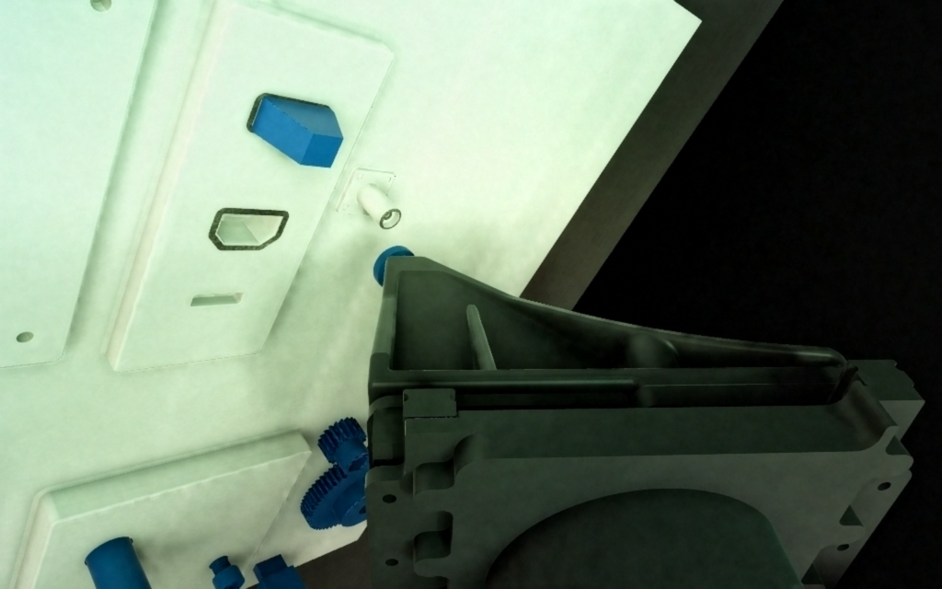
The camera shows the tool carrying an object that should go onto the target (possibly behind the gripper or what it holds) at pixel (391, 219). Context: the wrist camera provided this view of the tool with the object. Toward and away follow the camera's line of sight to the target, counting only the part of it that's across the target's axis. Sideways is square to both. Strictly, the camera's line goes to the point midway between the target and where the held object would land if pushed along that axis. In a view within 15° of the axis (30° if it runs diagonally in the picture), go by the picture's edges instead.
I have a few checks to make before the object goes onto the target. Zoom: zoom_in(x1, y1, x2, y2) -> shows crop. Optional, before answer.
zoom_in(310, 160, 450, 300)
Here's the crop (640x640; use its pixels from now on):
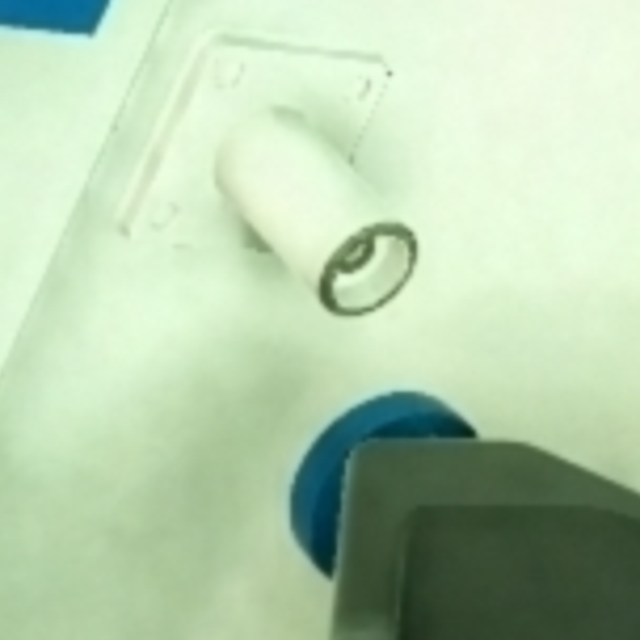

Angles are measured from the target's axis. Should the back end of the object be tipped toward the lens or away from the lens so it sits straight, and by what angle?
Away from the lens, 13°

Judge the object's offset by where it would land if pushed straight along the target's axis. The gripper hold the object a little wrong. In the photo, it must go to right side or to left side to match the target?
Right side
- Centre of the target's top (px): (371, 273)
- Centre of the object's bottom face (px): (377, 479)
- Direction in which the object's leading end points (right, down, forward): [-0.56, -0.51, 0.65]
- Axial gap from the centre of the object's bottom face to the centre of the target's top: 14 mm
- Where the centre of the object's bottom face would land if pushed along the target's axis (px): (270, 357)
